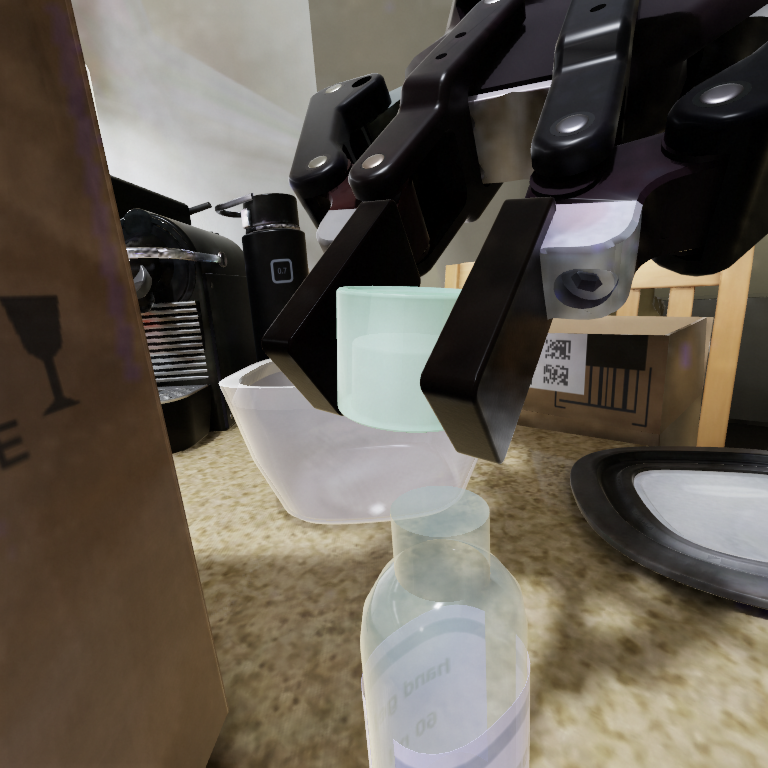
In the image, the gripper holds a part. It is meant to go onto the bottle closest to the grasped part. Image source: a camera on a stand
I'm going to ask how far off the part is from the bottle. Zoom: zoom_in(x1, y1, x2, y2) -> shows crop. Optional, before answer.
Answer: zoom_in(200, 180, 660, 640)
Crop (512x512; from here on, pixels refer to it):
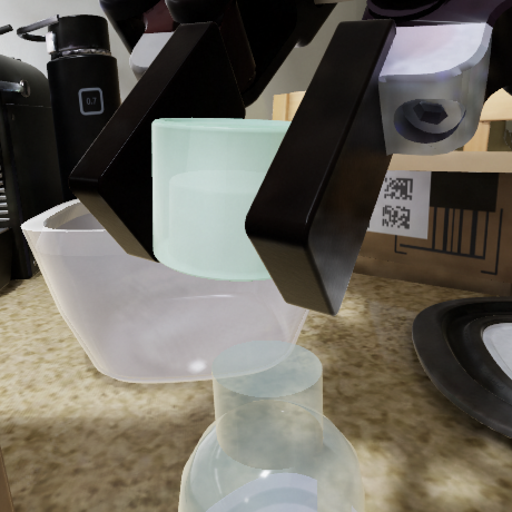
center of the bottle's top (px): [266, 365]
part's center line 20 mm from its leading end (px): [236, 125]
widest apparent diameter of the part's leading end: 155 px
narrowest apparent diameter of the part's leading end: 51 px
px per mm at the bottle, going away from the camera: 3.0
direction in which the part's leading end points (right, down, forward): [-0.03, 0.96, 0.27]
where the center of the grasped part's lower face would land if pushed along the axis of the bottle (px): [237, 374]
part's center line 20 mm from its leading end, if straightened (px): [222, 125]

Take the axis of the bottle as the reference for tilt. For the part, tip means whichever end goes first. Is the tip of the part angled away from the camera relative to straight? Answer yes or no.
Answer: yes

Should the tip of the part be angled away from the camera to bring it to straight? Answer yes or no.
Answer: no

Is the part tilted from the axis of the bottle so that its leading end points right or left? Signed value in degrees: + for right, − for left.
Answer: -5.9

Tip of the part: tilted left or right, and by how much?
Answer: Left by 5.9°

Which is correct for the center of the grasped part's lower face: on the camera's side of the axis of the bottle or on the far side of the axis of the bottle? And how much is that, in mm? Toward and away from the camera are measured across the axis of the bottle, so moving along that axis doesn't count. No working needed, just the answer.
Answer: camera's side, 2.7 mm

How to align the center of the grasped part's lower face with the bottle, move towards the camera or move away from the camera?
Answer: away
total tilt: 6.4°
